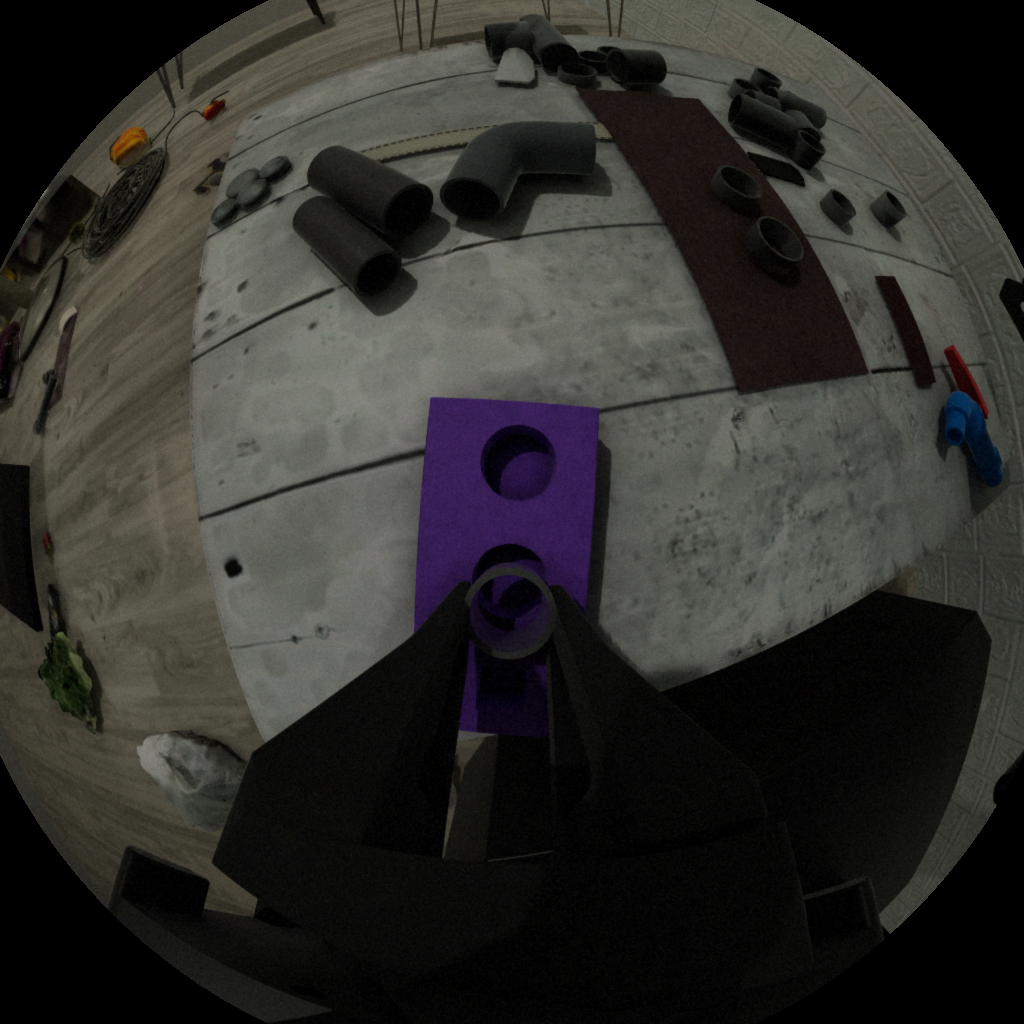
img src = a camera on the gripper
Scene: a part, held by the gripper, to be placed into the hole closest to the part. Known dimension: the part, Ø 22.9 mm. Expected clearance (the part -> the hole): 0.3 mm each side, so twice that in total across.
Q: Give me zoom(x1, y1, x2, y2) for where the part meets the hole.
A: zoom(440, 480, 630, 670)
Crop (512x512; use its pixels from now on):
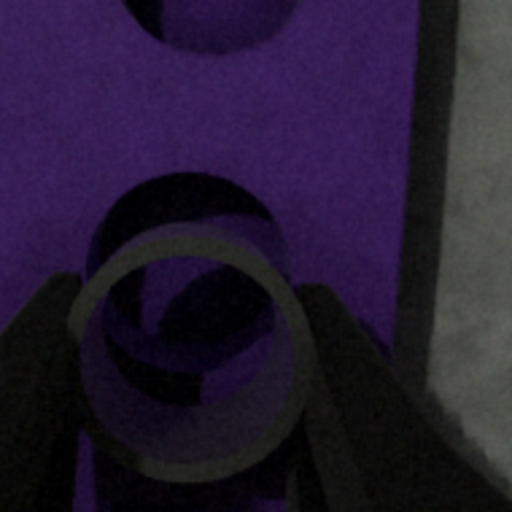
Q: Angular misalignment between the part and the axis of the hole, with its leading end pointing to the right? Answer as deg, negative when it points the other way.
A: -1
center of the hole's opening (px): (188, 274)
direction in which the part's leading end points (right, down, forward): [0.00, 0.08, 1.00]
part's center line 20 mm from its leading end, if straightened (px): (183, 368)
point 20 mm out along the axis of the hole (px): (182, 309)
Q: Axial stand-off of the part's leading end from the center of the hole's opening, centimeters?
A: Unclear from nearly end-on: about 0.00 to 0.80 cm. A side view would settle it.
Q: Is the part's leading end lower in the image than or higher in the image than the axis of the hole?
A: lower
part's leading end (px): (188, 323)
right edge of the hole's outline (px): (290, 274)
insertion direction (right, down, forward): [0.02, 0.01, 1.00]
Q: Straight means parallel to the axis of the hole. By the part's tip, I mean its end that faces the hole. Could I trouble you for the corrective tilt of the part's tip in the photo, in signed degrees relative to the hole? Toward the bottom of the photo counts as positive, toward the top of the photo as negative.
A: -4°
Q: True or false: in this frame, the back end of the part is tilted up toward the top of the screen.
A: True
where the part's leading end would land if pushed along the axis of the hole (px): (189, 317)
